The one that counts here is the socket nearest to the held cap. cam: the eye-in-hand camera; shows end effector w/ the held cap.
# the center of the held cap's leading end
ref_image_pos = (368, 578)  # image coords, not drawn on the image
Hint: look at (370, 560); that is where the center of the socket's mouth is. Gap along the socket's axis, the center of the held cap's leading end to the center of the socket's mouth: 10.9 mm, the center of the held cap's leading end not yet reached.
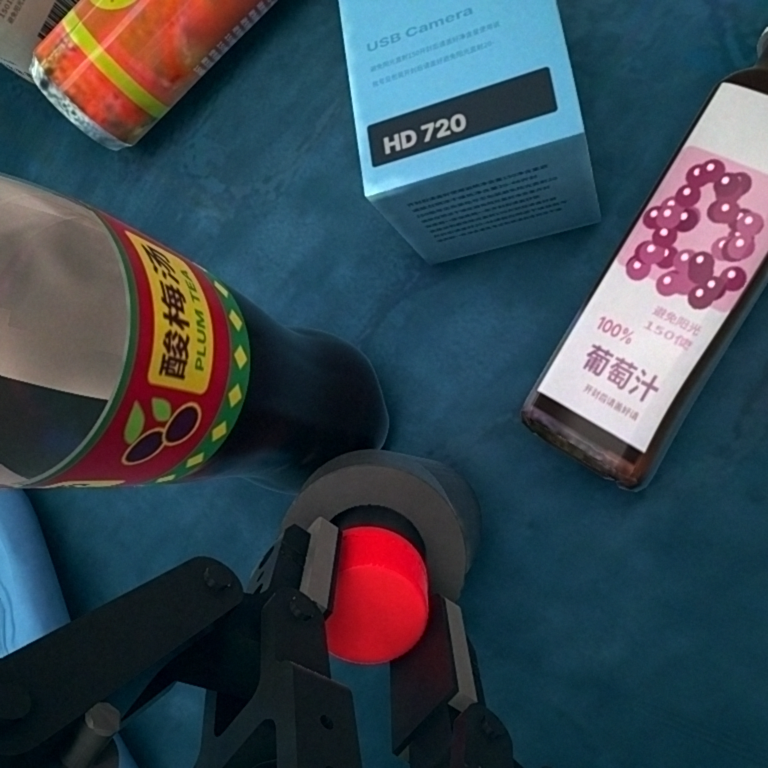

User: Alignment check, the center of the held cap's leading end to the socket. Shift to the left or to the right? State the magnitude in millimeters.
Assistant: right, 0.4 mm
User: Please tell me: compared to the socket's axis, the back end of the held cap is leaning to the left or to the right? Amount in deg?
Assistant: 0°
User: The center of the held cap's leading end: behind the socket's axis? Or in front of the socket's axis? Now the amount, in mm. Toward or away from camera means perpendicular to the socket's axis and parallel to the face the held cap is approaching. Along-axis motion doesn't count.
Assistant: behind, 1.7 mm
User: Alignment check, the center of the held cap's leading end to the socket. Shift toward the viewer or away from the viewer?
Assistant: toward
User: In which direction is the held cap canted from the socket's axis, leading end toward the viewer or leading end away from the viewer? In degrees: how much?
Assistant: toward, 16°
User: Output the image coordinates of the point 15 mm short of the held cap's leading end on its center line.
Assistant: (366, 612)
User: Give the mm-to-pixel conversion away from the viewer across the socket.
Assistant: 3.5
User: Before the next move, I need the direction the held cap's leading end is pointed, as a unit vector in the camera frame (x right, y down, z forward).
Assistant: [0.02, -0.31, 0.95]
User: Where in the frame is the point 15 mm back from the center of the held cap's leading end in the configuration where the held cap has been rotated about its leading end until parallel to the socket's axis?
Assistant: (367, 596)
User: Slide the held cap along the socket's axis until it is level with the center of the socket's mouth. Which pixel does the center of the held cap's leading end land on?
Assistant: (368, 566)
